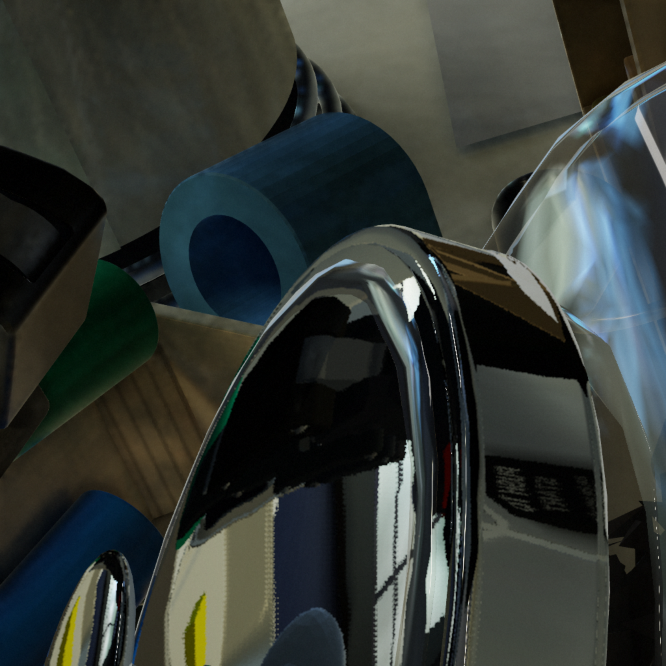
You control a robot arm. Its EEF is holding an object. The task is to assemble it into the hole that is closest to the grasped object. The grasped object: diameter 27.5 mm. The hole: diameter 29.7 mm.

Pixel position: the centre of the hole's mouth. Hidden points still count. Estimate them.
(234, 272)

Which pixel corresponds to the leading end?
(112, 311)

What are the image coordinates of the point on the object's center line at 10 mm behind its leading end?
(84, 331)

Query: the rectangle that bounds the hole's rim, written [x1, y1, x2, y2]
[188, 214, 281, 329]

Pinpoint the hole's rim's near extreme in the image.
(270, 253)

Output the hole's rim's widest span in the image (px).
123 px

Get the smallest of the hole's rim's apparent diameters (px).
80 px

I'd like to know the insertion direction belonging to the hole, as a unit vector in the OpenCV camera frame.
[0.63, -0.39, 0.67]

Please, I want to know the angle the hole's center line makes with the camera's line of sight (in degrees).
49 deg

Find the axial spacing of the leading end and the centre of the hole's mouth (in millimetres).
36 mm

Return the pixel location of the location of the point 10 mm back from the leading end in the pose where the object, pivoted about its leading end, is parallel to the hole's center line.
(81, 328)

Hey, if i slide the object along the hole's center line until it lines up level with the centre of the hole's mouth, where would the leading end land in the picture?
(219, 254)

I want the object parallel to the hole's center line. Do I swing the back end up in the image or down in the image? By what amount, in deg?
up, 6 deg

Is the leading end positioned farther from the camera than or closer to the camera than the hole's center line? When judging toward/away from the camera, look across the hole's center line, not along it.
farther

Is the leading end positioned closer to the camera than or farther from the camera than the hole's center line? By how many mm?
farther, 2 mm

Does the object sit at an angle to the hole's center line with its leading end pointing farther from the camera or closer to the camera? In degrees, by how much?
farther, 3 deg

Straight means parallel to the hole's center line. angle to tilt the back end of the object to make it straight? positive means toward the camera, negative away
-3°

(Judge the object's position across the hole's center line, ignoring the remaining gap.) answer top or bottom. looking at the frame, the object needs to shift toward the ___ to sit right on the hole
bottom

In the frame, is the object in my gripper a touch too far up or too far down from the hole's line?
up

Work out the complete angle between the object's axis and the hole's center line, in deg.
6 deg
